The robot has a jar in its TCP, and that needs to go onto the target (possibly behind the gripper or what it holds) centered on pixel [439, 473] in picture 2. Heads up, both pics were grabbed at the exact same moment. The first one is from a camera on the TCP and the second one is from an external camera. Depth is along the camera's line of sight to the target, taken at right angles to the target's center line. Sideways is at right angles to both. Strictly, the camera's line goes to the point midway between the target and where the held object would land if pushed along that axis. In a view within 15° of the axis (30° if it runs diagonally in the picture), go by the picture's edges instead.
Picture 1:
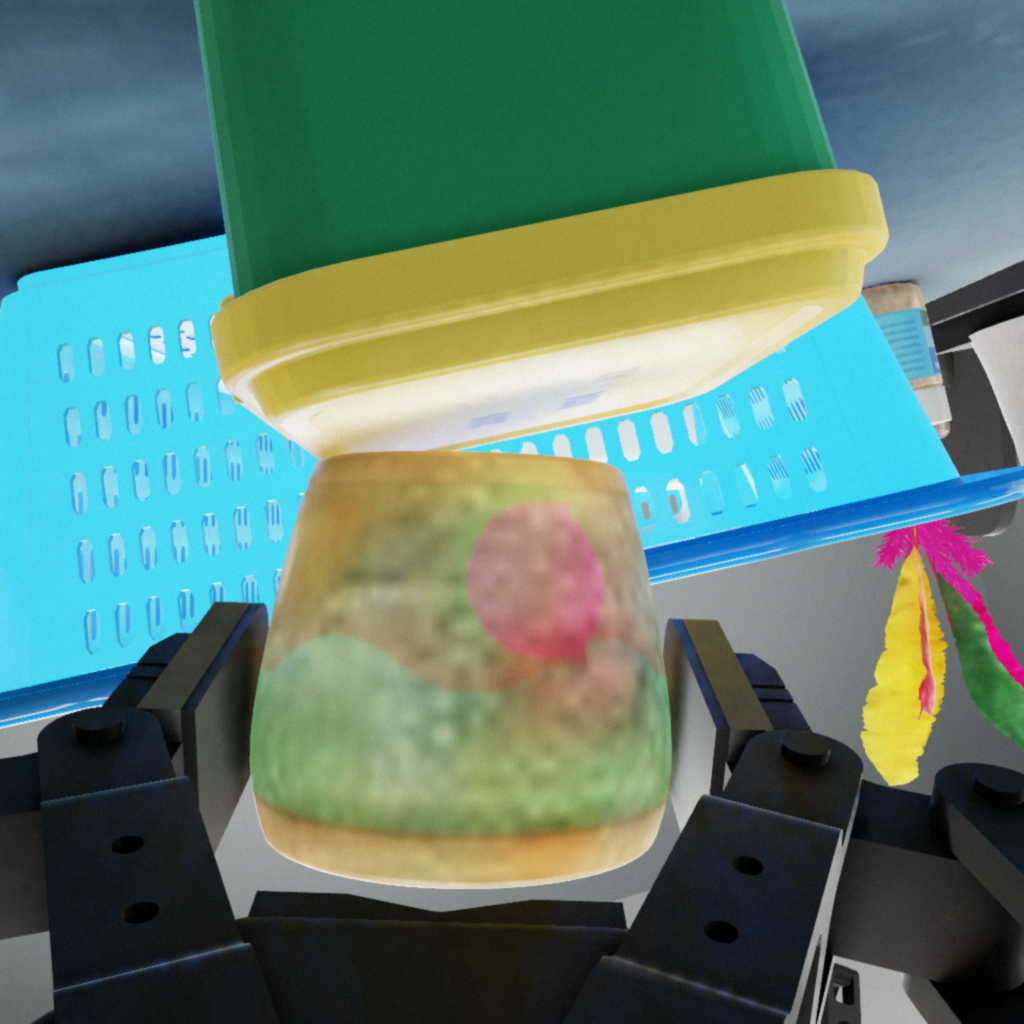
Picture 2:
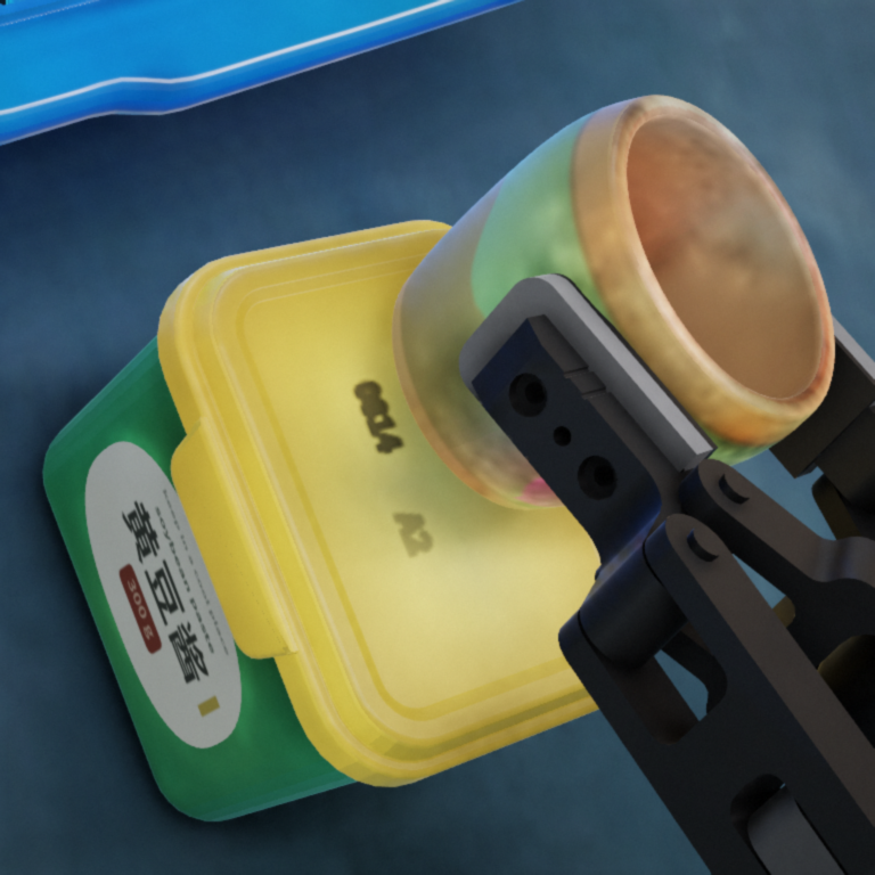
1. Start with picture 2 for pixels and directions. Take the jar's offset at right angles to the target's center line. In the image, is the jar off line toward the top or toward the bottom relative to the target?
Toward the top
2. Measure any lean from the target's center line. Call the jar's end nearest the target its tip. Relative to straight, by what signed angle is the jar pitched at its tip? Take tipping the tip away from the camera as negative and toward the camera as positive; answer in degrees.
+14°
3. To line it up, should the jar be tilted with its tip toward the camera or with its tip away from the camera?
Tilt it 14° with its tip away from the camera.
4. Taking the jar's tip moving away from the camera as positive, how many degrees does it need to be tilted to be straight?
14°
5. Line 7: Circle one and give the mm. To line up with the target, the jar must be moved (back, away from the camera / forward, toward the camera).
Forward, toward the camera, 13 mm
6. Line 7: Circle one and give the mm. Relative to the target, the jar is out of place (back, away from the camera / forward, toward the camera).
Back, away from the camera, 13 mm
